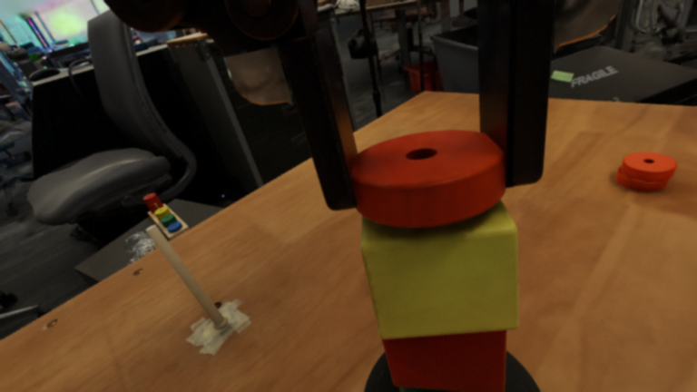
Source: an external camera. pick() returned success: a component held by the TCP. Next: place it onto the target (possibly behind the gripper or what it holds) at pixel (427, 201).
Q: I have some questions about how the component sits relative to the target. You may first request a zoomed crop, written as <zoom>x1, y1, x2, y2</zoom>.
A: <zoom>310, 70, 630, 390</zoom>
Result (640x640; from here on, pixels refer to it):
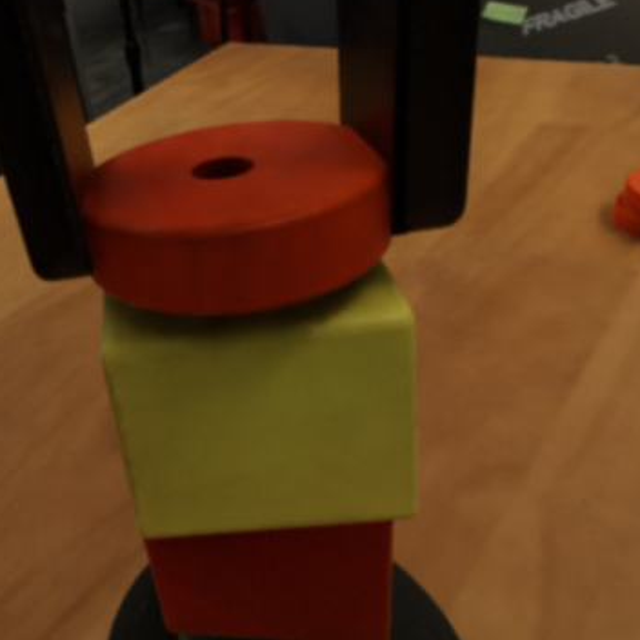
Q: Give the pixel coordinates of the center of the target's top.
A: (234, 263)
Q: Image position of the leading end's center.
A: (231, 242)
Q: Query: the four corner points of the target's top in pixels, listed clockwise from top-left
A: (104, 227), (345, 188), (419, 315), (98, 355)
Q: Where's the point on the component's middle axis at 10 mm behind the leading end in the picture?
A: (221, 166)
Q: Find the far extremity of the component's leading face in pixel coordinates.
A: (225, 190)
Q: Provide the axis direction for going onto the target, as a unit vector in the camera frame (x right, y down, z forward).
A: [0.22, 0.82, 0.53]
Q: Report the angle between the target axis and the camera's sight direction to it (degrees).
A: 55 degrees
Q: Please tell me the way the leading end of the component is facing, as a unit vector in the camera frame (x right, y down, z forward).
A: [0.20, 0.89, 0.41]
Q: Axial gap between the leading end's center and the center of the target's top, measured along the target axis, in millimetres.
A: 3 mm
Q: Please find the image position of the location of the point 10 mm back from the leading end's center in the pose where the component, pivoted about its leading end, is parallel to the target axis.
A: (222, 171)
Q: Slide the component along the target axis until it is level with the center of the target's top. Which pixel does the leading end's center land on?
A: (233, 262)
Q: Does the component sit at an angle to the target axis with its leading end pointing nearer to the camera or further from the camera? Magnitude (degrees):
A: nearer, 8 degrees
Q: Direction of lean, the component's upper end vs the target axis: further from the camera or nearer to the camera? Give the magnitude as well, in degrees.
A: further, 8 degrees
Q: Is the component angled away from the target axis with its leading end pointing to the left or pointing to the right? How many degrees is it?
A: 0 degrees
